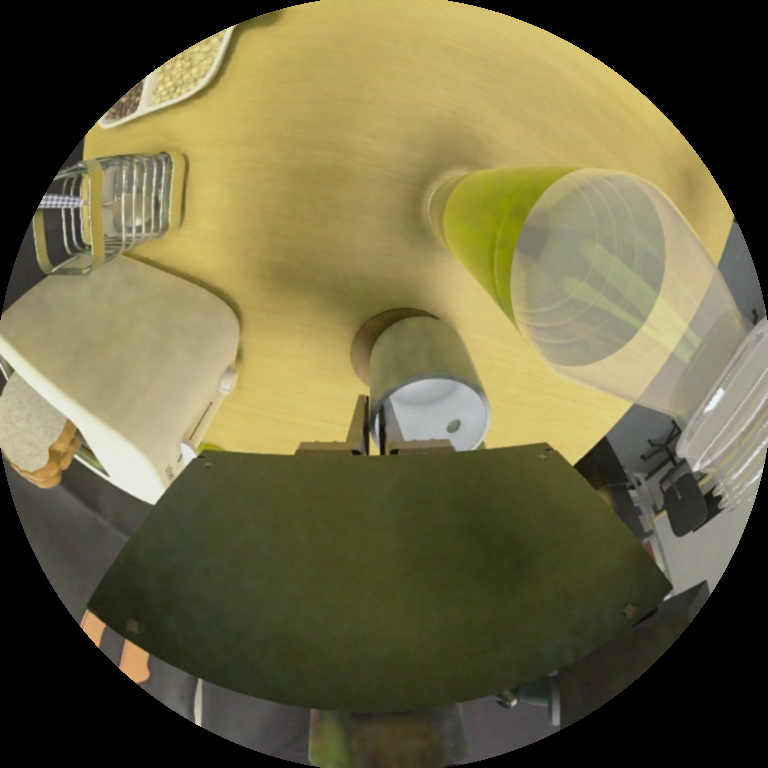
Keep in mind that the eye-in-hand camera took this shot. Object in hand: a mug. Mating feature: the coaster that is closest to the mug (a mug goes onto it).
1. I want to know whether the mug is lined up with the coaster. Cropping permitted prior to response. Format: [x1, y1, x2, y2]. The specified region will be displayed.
[300, 270, 550, 520]
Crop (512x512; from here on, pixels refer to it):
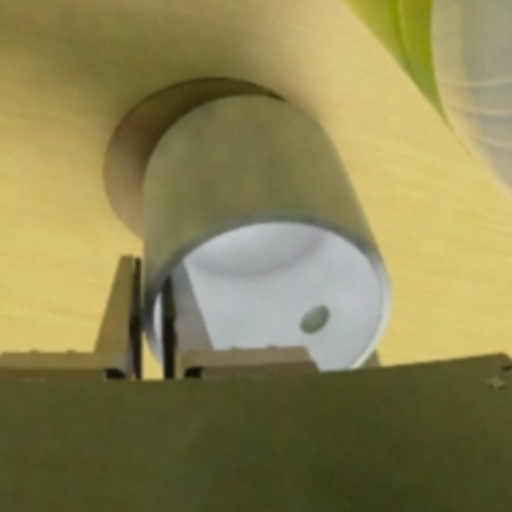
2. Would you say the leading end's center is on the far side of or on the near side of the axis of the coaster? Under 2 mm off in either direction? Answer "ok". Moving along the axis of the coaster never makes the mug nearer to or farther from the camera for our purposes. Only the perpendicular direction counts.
ok
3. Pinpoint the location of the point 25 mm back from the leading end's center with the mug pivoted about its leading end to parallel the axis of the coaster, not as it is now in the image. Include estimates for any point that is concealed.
(251, 227)
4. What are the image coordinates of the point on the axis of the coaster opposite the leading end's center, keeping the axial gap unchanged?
(214, 195)
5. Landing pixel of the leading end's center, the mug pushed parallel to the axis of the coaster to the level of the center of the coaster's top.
(242, 175)
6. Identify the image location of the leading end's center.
(245, 191)
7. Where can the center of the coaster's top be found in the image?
(213, 180)
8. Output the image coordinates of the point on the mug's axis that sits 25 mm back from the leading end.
(250, 219)
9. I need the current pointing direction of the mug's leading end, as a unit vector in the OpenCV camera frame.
[0.03, -0.52, 0.85]
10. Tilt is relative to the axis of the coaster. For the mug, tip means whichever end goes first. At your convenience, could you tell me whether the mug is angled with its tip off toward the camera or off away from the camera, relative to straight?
Away
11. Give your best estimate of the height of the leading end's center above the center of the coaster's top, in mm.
11.6
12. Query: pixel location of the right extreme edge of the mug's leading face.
(342, 178)
